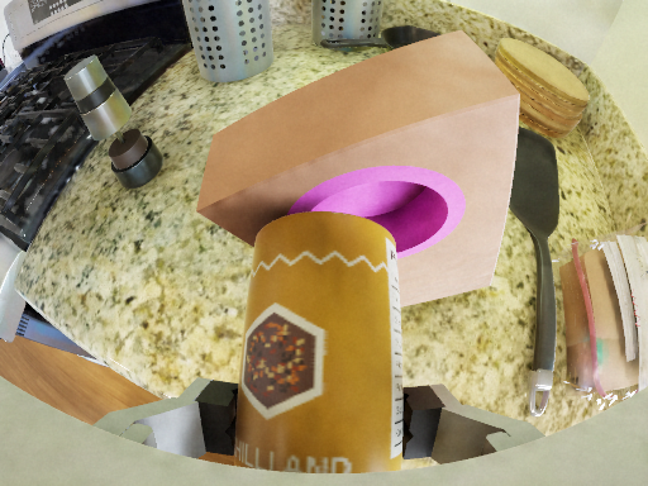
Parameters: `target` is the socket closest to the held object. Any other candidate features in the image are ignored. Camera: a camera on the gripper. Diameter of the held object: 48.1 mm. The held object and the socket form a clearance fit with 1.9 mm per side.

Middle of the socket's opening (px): (376, 227)
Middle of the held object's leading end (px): (325, 249)
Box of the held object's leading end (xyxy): [256, 210, 395, 274]
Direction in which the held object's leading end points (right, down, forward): [0.03, -0.89, 0.46]
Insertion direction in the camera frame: [-0.06, -0.89, 0.46]
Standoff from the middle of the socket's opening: 6.0 mm
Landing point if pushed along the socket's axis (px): (324, 234)
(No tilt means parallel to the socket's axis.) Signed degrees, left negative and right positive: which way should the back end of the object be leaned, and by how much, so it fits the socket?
+5°
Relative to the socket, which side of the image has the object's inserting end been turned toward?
Right
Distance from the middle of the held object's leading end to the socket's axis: 18.7 mm
